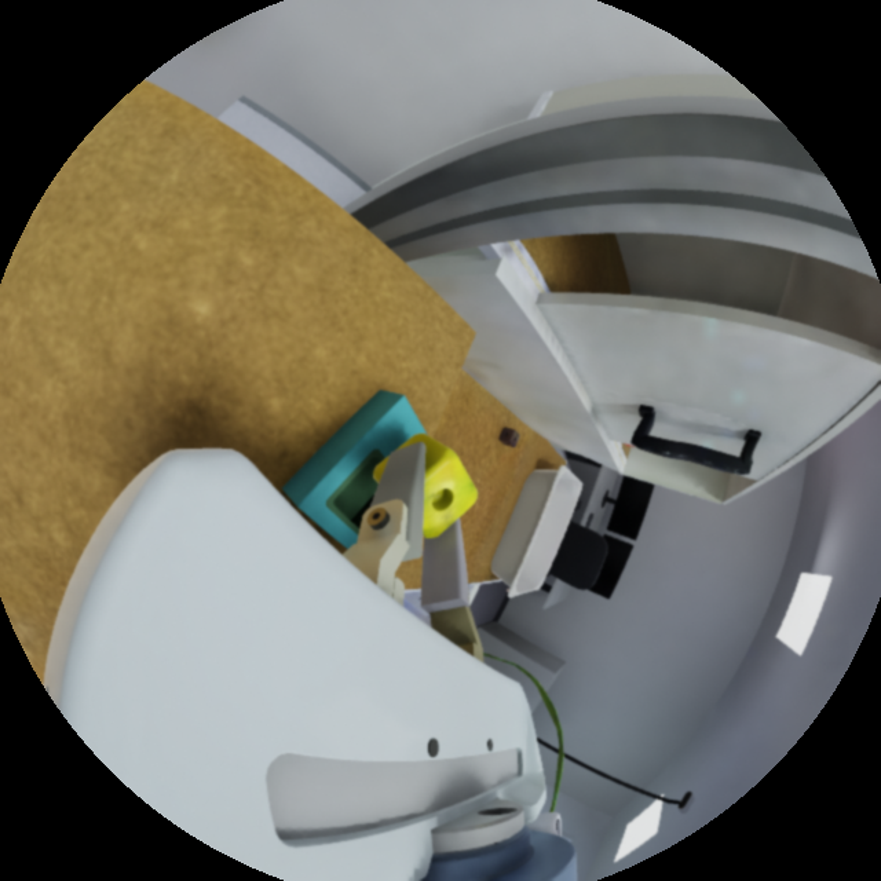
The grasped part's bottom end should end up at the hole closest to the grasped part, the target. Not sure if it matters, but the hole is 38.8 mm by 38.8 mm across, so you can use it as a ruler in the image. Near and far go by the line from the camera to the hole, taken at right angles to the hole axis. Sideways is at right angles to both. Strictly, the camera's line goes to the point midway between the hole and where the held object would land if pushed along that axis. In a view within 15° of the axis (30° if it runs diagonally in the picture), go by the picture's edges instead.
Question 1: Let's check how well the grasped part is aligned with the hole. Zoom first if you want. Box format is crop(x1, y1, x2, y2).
crop(210, 310, 480, 580)
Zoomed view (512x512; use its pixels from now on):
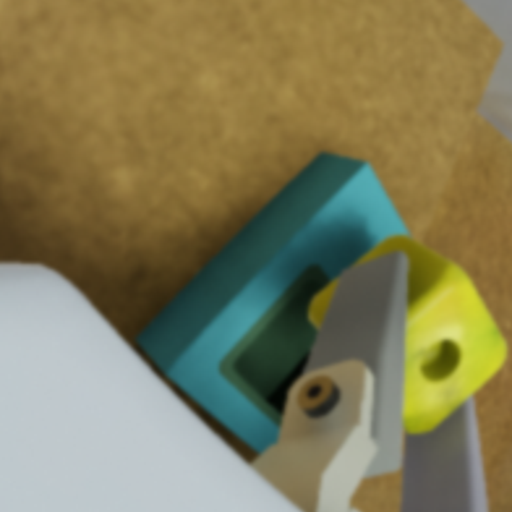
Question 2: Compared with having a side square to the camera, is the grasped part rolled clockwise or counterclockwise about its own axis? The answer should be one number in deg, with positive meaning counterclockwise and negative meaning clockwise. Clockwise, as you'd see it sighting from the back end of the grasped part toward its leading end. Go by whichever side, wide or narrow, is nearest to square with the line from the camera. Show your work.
Across its leading end, its midline runs from (332, 345) to (422, 270)
Square to the camera, that would run from (339, 352) to (416, 262)
So it's rolled about 11° clockwise
So: -11
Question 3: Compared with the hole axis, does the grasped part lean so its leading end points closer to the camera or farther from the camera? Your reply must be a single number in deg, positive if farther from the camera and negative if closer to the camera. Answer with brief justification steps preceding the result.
If it were straight, the grasped part would be seen about 45° from end-on
It's seen about 35° from end-on
Its back end leans 45 - 35 = 10° closer to the camera, so its leading end points farther from the camera
So: 10
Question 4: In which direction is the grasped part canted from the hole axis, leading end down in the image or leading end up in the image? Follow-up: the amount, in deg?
10 deg up
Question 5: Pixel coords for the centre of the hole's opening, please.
(303, 355)
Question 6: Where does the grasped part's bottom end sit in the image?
(377, 307)
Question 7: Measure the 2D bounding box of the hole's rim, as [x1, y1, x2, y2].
[229, 275, 367, 428]
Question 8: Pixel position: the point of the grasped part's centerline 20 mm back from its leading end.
(410, 334)
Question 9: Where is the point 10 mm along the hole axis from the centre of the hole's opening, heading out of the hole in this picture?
(321, 367)
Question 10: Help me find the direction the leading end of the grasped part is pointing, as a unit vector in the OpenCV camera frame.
[-0.52, -0.30, 0.80]
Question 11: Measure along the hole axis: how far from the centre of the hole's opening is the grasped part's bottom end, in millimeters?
21.7 mm
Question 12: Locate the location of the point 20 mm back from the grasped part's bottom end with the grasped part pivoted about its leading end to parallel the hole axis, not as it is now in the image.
(423, 329)
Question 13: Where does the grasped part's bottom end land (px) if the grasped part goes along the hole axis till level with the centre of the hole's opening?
(335, 287)
